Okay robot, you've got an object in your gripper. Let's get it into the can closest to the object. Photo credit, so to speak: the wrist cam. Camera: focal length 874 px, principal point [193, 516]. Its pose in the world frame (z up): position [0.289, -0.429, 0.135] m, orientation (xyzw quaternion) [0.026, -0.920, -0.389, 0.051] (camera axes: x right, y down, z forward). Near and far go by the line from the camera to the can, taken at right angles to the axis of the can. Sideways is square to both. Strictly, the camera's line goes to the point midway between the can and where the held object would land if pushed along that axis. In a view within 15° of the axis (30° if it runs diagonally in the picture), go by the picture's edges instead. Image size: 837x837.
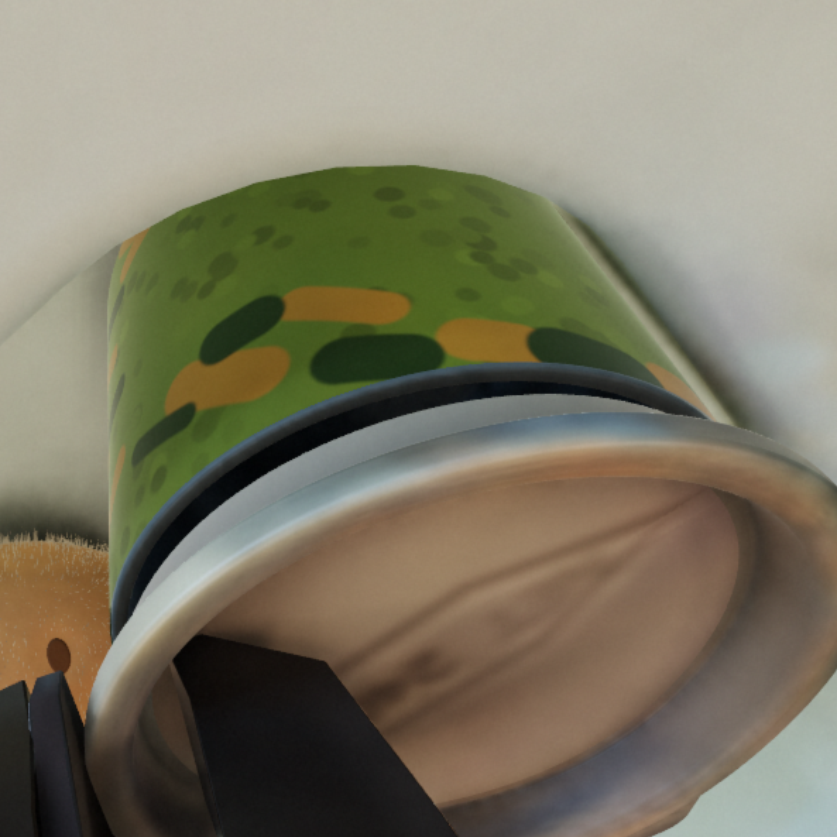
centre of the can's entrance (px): [423, 620]
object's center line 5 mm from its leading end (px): [453, 698]
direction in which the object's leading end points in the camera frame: [-0.14, -0.69, 0.71]
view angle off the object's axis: 57°

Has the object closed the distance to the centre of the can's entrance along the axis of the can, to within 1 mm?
no
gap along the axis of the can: 7 mm
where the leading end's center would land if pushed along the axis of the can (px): [415, 594]
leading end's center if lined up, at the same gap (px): [441, 678]
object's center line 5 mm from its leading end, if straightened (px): [449, 699]

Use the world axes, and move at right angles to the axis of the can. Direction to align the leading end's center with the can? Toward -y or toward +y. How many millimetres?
4 mm +y

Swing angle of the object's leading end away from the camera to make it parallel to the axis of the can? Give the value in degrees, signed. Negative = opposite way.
-1

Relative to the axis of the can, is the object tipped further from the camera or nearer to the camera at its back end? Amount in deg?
1° nearer

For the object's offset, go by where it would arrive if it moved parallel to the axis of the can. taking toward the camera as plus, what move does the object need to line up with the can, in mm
-5 mm

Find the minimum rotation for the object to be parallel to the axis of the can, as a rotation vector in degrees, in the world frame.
[-2, 4, 0]

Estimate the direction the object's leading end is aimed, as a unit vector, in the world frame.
[0.06, 0.04, -1.00]

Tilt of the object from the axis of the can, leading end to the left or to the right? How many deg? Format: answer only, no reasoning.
4° left
